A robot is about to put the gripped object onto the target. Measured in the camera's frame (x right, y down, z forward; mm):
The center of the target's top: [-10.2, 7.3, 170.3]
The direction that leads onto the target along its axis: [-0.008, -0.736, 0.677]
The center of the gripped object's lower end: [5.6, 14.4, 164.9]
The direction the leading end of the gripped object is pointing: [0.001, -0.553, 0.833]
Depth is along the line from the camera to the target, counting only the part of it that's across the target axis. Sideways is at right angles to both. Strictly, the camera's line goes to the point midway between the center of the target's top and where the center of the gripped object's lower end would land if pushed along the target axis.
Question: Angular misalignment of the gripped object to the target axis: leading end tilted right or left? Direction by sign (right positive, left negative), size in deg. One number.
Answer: 0.6
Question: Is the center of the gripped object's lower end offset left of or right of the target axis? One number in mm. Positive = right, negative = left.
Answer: 15.7
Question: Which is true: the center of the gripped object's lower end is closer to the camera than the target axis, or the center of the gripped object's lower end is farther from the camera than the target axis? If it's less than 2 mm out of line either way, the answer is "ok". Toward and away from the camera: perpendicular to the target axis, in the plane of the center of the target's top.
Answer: ok
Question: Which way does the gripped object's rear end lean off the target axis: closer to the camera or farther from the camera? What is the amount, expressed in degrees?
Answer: 13.8 deg closer
